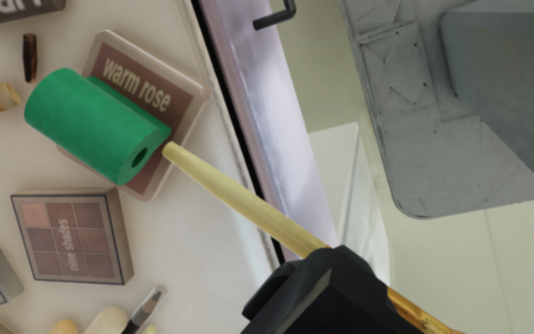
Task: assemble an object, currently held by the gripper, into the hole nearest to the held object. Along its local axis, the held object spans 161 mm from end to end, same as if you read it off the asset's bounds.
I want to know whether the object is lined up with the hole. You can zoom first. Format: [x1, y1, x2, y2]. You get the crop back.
[70, 90, 220, 240]
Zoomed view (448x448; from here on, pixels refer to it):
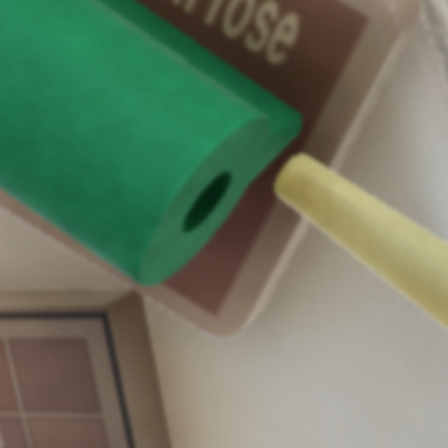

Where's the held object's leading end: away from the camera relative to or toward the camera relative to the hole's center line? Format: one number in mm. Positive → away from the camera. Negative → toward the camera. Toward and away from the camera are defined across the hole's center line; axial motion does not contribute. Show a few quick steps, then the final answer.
Leading end at (285, 170), hole at (207, 201)
Gap along the axis ≈ 5.3 mm
Pushed straight in, it lands at (254, 149)
Its miss has a component of 7.2 px away from the camera
Scale that way ≈ 1.85 px/mm
Offset = 7.2 / 1.85 = 3.9 mm
Final answer: 3.9

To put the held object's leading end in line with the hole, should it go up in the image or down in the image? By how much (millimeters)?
Down, 9.8 mm

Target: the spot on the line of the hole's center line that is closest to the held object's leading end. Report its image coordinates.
(239, 223)
